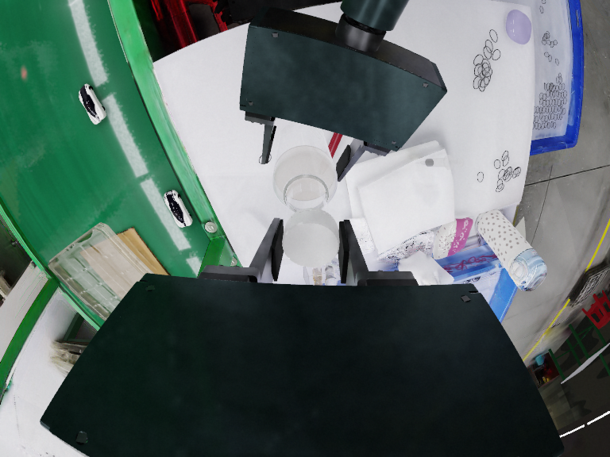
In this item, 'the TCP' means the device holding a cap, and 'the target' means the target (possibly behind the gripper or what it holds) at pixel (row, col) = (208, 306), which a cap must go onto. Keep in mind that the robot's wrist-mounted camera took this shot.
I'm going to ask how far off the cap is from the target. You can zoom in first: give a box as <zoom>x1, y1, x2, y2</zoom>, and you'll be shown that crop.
<zoom>260, 160, 370, 270</zoom>
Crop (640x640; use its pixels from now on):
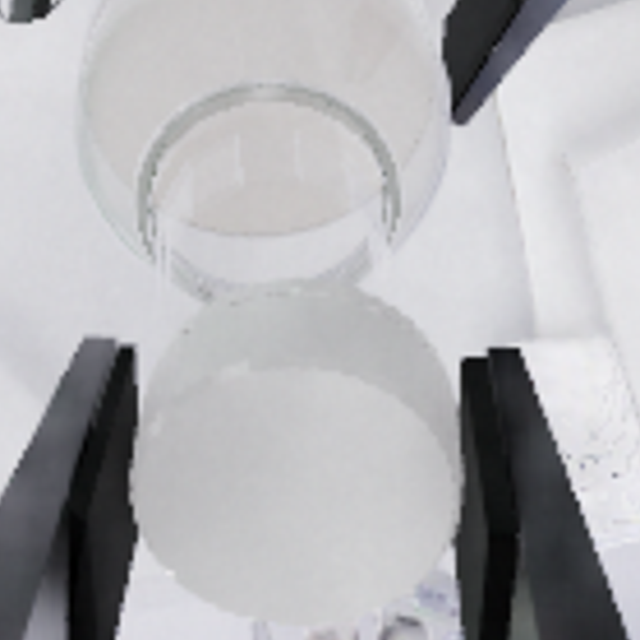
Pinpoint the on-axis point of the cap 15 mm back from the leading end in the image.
[296, 486]
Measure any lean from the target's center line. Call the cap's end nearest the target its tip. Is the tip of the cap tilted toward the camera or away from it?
away
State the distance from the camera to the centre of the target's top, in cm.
22.0 cm
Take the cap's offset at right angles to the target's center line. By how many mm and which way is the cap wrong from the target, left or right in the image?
2.1 mm right
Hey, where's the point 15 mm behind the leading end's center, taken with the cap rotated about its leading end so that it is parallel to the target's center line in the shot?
[307, 492]
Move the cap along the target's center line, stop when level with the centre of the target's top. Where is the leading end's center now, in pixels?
[288, 281]
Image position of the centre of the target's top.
[273, 281]
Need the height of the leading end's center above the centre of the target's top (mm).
30.9 mm
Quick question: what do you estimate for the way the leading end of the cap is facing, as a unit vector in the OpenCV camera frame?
[0.05, -0.54, 0.84]
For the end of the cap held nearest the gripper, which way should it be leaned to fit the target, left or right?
right
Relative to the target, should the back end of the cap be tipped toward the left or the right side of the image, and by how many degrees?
Toward the right side, 4 degrees
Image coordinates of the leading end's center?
[300, 414]
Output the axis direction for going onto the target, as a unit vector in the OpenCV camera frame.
[-0.03, -0.59, 0.81]
